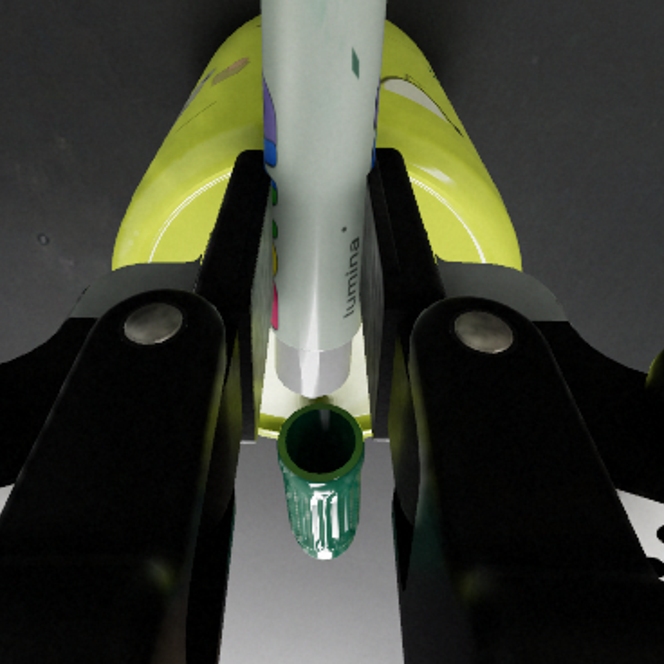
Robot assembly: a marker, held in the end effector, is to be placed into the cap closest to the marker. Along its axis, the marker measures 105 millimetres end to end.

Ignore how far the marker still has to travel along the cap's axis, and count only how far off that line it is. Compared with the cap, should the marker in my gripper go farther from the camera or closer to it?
It should go farther from the camera.
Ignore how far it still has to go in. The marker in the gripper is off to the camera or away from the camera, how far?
To the camera, 6.3 mm.
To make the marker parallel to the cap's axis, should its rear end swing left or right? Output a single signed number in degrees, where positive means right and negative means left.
-3
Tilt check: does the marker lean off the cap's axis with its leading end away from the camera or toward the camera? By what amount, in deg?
0°
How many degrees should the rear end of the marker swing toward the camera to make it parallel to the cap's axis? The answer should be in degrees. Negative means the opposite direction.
0
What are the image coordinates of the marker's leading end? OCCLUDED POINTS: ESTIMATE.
(311, 394)
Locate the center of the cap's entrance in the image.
(320, 439)
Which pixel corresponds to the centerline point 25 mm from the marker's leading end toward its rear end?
(314, 287)
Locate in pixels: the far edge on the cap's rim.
(318, 409)
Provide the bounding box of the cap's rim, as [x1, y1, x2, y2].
[285, 409, 355, 473]
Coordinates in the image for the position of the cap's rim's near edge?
(322, 474)
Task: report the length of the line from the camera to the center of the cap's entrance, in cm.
13.4 cm
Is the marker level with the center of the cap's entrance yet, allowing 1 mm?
no
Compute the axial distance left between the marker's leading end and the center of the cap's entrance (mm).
21.3
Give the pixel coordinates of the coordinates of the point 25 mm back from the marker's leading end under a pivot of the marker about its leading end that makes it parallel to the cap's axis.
(305, 288)
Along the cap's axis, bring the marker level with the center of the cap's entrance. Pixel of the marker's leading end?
(316, 468)
